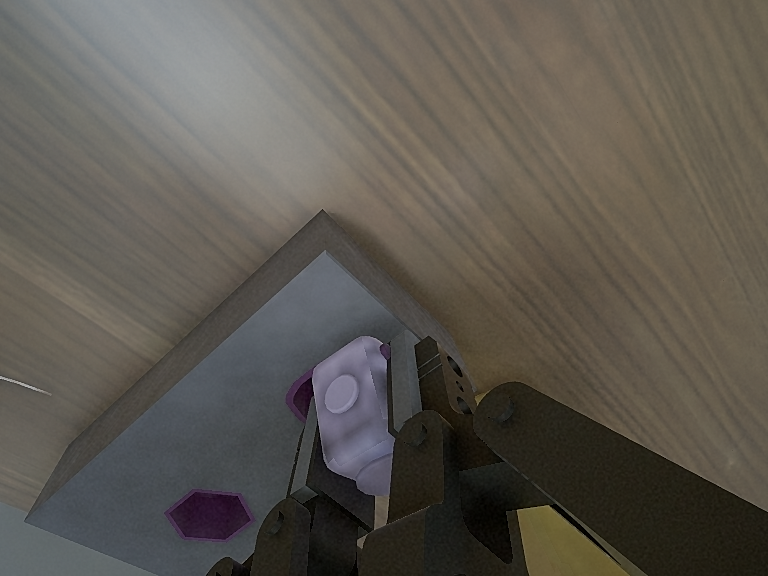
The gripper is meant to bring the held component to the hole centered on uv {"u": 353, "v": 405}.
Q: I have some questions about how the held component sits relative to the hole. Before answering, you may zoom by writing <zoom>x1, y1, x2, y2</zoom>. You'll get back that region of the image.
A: <zoom>80, 110, 500, 530</zoom>
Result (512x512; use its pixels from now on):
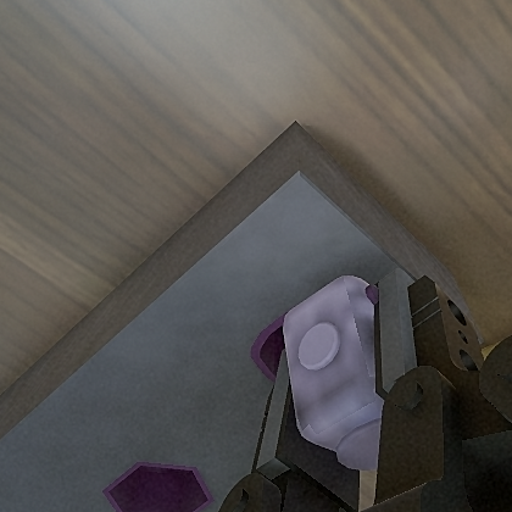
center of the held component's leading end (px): (353, 314)
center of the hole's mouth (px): (333, 360)
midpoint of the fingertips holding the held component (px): (366, 350)
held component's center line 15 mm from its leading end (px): (366, 366)
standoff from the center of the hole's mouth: 14 mm
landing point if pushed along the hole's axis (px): (347, 282)
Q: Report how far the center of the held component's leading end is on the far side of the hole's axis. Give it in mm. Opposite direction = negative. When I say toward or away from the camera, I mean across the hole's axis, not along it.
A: -26
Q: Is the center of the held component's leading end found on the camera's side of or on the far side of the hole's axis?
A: camera's side
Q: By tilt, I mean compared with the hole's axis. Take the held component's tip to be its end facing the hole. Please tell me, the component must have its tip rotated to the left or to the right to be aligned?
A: To the right.
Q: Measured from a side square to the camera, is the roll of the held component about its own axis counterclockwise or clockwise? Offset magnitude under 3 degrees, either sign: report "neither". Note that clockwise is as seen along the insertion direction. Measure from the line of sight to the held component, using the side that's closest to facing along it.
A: counterclockwise
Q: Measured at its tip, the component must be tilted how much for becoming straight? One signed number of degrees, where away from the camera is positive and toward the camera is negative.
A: +13.2°
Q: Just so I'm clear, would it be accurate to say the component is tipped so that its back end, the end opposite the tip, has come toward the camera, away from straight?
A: No
